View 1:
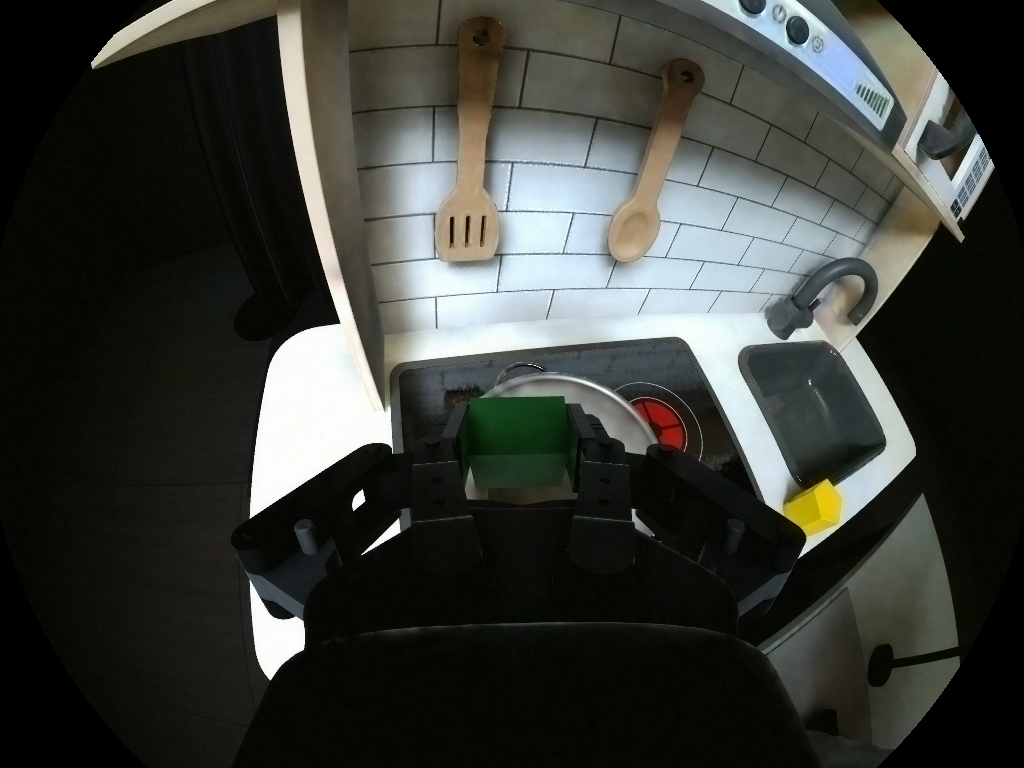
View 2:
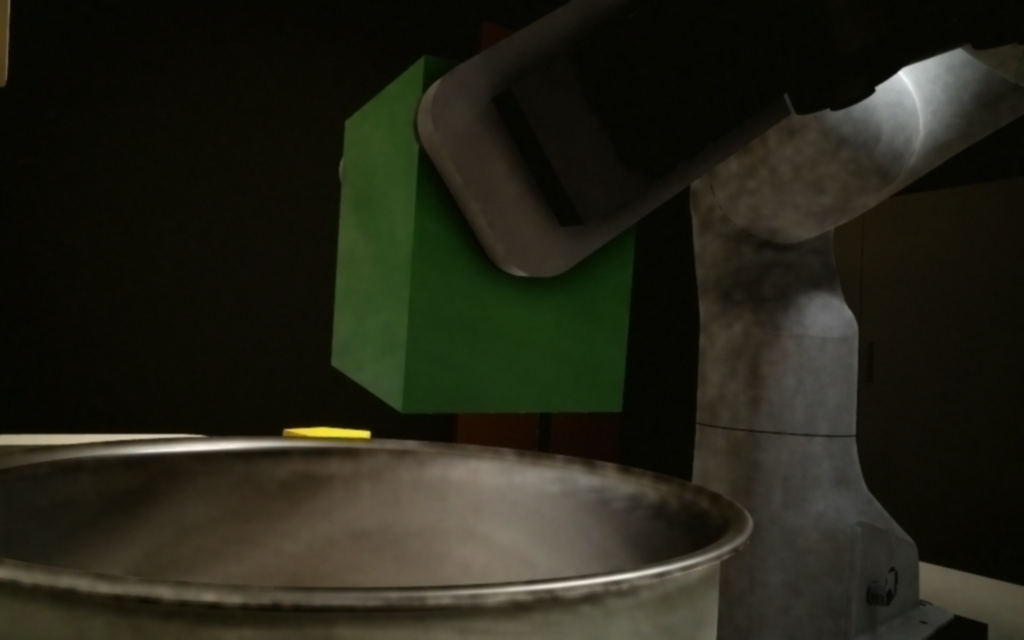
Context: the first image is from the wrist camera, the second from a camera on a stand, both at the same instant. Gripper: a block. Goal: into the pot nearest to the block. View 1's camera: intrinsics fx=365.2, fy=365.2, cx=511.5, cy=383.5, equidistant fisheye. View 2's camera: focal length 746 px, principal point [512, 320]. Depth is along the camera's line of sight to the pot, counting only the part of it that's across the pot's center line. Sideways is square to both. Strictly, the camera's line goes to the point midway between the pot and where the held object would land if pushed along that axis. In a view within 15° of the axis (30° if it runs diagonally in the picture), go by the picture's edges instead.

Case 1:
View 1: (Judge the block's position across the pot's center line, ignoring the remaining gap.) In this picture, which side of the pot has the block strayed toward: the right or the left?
It has strayed toward the left.

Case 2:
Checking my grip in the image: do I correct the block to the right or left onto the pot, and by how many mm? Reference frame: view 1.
Right, 22 mm

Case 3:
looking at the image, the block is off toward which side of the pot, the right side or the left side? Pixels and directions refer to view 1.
the left side

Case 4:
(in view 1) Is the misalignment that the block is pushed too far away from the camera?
No

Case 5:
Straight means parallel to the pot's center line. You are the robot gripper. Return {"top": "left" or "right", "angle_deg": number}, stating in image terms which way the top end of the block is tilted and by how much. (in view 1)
{"top": "left", "angle_deg": 6.4}

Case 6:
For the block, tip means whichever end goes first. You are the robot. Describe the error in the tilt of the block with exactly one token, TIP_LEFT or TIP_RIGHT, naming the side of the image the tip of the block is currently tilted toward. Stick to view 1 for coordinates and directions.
TIP_RIGHT

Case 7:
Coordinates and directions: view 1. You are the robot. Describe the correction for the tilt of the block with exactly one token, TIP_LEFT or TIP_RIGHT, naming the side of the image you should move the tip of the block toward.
TIP_LEFT

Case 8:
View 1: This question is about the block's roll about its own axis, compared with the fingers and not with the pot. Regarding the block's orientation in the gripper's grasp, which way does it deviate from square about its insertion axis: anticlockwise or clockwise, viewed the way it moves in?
Anticlockwise

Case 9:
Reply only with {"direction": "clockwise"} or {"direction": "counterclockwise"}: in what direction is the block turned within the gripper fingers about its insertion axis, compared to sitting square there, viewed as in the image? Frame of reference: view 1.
{"direction": "counterclockwise"}
